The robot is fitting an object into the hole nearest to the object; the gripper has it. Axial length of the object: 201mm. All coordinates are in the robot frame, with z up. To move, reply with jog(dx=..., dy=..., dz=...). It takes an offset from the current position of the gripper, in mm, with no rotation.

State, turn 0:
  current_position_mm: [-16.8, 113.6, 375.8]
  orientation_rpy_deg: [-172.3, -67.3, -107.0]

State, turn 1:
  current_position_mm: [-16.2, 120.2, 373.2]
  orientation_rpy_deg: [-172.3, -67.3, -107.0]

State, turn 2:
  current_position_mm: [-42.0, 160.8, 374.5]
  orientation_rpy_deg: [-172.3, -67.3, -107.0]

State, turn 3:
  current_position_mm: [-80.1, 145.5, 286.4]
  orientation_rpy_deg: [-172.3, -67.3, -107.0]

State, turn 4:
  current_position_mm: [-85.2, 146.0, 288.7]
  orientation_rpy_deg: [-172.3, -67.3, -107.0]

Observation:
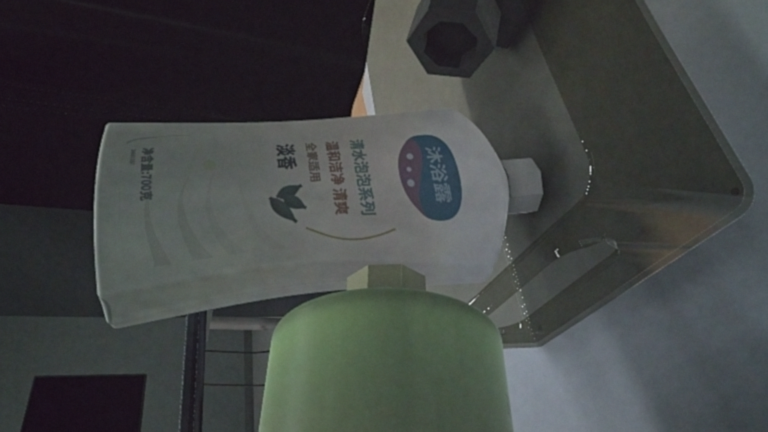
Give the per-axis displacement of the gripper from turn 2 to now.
[-43.2, -14.8, -85.8]

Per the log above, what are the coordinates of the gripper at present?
[-85.2, 146.0, 288.7]

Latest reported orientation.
[-172.3, -67.3, -107.0]

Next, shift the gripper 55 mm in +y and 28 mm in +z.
jog(dx=0.0, dy=55.0, dz=28.0)
